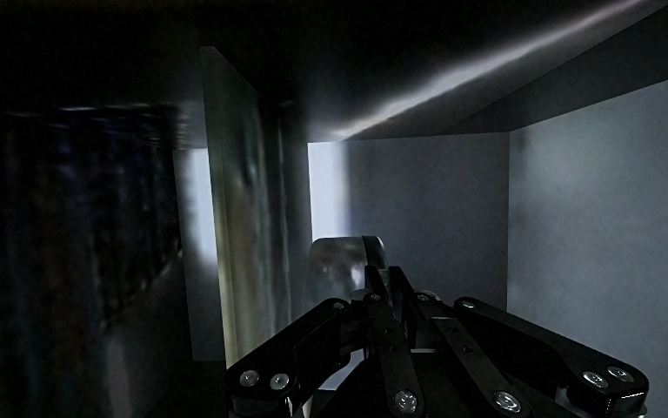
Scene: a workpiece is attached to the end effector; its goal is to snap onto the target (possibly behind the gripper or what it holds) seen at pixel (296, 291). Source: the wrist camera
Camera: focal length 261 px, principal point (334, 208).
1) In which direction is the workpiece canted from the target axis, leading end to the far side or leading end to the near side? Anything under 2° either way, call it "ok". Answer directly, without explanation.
near side

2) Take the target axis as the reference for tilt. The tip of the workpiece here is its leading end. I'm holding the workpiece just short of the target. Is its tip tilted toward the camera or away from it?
Toward the camera.

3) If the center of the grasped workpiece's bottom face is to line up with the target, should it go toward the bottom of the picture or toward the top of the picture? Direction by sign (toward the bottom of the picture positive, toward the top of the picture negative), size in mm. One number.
-12.4
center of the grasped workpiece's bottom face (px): (309, 306)
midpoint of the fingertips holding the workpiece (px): (381, 280)
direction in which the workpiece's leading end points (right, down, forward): [-1.00, -0.01, -0.02]
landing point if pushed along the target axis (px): (295, 306)
